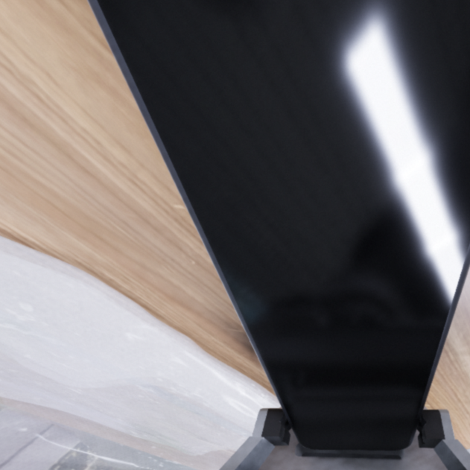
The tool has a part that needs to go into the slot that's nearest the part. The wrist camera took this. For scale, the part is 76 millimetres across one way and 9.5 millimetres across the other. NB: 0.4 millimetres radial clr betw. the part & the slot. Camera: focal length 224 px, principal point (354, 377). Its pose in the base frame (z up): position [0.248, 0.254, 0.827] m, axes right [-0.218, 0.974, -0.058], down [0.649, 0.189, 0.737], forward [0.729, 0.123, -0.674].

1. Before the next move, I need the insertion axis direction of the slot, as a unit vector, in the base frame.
[0.96, 0.27, 0.00]
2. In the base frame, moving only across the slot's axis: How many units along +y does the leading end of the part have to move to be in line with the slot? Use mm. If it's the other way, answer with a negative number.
-4.4
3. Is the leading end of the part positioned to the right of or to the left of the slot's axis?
right
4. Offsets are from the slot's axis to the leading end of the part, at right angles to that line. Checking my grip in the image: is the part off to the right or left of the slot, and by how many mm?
Right, 5.1 mm
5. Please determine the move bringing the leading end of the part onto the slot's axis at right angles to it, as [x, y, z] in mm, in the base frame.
[1.3, -4.4, 3.1]
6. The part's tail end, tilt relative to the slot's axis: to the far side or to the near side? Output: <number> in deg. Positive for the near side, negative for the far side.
0.2
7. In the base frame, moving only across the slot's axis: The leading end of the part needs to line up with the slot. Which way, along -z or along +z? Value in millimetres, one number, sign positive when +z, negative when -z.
3.1
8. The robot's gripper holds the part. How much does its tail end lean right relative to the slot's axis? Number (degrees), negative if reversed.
1.1
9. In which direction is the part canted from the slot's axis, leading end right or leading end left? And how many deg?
1.1° left
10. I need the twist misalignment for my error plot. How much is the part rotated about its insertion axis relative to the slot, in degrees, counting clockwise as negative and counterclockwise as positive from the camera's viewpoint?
1.5°
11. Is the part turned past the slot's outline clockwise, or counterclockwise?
counterclockwise
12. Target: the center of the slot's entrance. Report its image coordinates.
(348, 450)
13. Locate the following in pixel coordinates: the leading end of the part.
(355, 445)
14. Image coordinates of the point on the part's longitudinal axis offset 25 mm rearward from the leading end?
(353, 427)
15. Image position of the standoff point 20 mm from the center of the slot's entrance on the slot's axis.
(346, 437)
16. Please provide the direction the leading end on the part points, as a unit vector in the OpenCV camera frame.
[0.04, 0.68, 0.74]
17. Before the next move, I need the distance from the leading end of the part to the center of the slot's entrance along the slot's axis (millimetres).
2.0
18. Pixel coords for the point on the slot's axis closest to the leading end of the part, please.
(348, 449)
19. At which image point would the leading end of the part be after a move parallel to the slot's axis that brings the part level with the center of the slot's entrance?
(355, 446)
